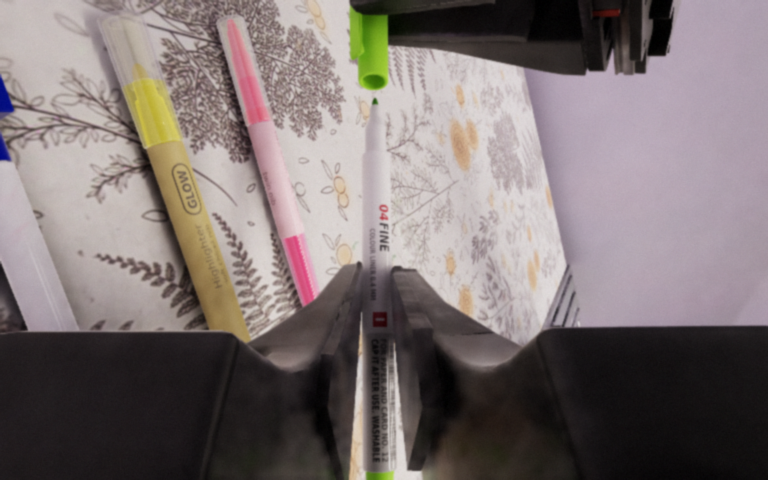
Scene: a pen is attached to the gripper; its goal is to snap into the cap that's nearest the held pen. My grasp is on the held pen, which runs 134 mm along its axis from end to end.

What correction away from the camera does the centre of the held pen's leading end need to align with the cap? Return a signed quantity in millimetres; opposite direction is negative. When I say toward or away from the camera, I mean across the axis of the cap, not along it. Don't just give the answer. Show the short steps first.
Leading end at (375,98), cap at (373,81)
Gap along the axis ≈ 4.7 mm
Pushed straight in, it lands at (374,87)
Its miss has a component of 5.4 px away from the camera
Scale that way ≈ 1.6 px/mm
Offset = 5.4 / 1.6 = 3.4 mm
Final answer: -3.4
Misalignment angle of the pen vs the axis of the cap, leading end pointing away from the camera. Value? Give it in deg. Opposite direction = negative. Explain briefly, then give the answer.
Leading end at (375,98)
50 mm back along its center line: (376,227)
If it were straight, that would be at (376,226)
The difference has a component of 0.3 px away from the camera
At about 0.85 px/mm, that's 0.3 / 0.85 = 0.4 mm
Its rear end leans asin(0.4 / 50) = 0° that way
Final answer: 0
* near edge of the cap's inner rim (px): (373,74)
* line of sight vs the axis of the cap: 55°
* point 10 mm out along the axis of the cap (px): (373,105)
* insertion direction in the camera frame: [-0.02, -0.96, 0.26]
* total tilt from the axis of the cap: 0°
